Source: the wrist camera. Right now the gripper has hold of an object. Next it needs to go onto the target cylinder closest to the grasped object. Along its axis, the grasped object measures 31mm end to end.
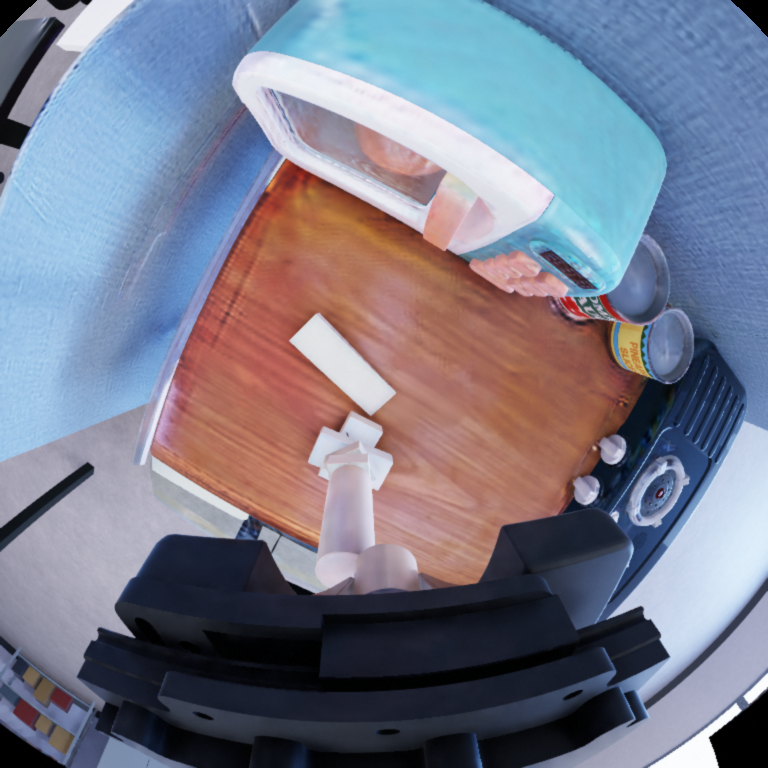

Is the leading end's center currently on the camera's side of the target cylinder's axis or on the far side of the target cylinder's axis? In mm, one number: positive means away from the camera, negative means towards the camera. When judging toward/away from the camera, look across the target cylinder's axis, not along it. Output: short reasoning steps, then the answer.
Leading end at (385, 566), target cylinder at (345, 573)
Gap along the axis ≈ 1.9 mm
Pushed straight on, it lands at (385, 564)
Its miss has a component of 10.0 px towards the camera
Scale that way ≈ 1.43 px/mm
Offset = 10.0 / 1.43 = 7.0 mm
So: -7.0
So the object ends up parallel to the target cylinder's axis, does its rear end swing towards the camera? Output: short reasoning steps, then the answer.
If it were straight, the object would be seen about 44° from end-on
It's seen about 40° from end-on
Its rear end leans 44 - 40 = 4° towards the camera, so its leading end points away from the camera
So: No
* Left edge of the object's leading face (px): (354, 566)
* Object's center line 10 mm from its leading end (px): (386, 580)
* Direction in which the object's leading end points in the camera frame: [-0.03, -0.18, 0.98]
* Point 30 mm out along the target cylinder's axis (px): (342, 620)
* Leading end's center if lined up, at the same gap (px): (345, 576)
